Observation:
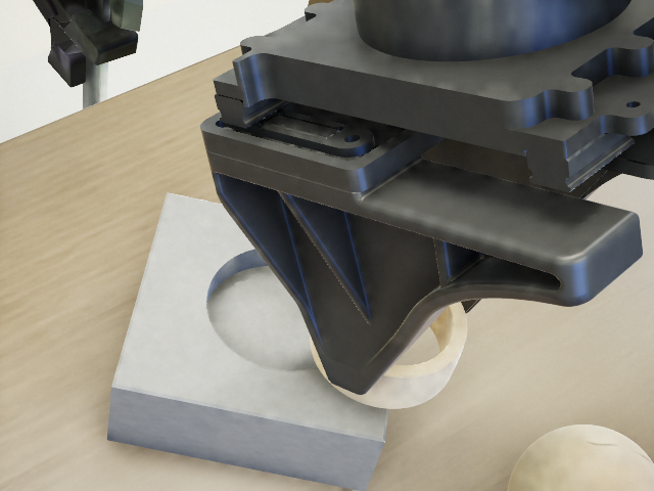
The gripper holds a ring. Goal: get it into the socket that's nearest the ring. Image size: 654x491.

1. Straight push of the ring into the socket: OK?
Not yet. Shift the ring 29.2 mm left and 4.9 mm away from the camera. Then push it straight in.
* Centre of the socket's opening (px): (283,306)
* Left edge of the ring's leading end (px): (311,325)
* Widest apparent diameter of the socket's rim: 154 px
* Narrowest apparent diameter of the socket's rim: 122 px
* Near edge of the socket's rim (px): (263,366)
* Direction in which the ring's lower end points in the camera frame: [-0.18, 0.65, 0.74]
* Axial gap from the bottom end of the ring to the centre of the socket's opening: 1.4 mm
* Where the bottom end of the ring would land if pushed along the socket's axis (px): (381,350)
